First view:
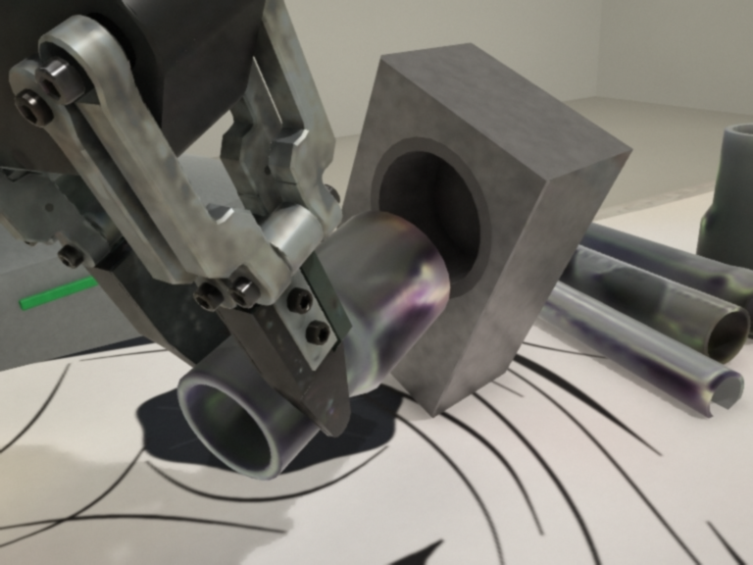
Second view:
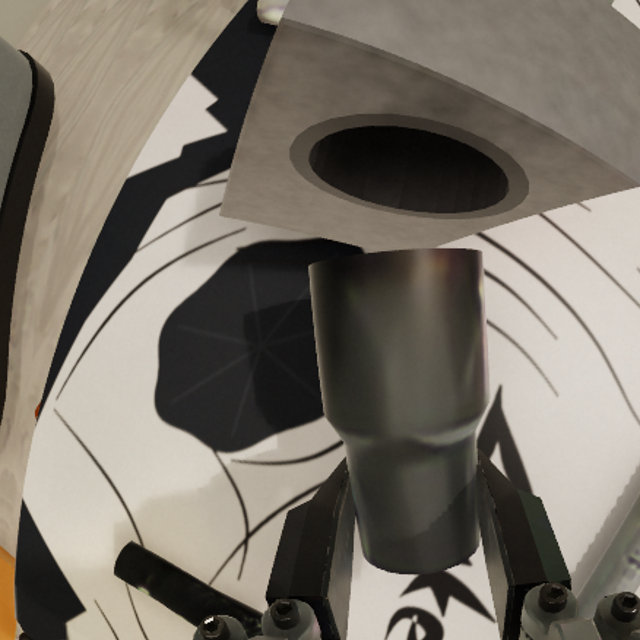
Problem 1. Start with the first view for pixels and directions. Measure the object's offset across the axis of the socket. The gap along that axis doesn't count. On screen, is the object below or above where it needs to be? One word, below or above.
below
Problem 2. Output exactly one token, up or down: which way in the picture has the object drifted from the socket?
down
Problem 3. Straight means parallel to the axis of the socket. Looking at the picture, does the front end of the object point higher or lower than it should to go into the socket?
higher
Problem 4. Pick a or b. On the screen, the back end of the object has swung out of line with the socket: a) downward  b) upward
a
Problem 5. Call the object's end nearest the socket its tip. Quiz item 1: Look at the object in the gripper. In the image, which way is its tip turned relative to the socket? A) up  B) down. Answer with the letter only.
A
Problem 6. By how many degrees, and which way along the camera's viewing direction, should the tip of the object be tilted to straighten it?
7.7° toward the camera
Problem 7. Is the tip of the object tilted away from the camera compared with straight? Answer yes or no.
yes
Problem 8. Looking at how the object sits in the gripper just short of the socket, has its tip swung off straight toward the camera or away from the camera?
Its tip has swung 7.7° away from the camera.
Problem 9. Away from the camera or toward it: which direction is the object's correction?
Toward the camera.
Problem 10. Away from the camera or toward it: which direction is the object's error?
Away from the camera.
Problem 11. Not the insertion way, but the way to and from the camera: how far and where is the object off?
5.7 mm too far from the camera
